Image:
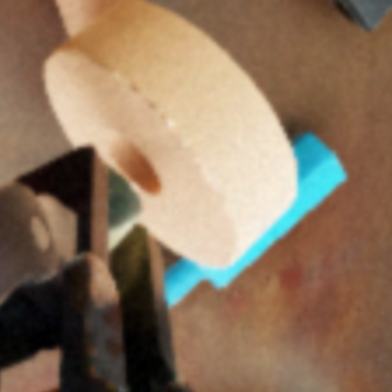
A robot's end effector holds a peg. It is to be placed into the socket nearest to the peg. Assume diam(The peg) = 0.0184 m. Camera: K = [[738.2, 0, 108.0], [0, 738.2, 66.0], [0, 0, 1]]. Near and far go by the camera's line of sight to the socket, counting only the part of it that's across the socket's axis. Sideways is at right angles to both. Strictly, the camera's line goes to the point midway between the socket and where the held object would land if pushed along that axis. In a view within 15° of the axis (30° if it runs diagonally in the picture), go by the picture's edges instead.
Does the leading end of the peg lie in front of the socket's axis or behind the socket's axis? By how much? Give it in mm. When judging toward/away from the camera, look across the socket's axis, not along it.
Unclear from this view: probably between 11 mm in front and 0 mm. I'd look again from closer, or from another side.

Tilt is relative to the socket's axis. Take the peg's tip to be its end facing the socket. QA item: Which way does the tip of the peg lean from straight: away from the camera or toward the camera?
The tip leans 4.3° away from the camera.

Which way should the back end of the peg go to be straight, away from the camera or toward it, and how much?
Away from the camera, 4.3 degrees.

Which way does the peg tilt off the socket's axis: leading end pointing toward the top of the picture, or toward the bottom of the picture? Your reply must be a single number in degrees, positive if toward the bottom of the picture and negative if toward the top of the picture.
-6.2
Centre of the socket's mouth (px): (131, 162)
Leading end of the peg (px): (112, 185)
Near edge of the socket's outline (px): (142, 153)
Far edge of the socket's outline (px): (122, 171)
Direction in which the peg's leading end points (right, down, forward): [0.64, -0.62, 0.45]
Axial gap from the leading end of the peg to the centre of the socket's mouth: 10 mm
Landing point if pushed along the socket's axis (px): (143, 159)
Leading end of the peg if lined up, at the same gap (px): (102, 188)
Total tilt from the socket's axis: 7.5 degrees
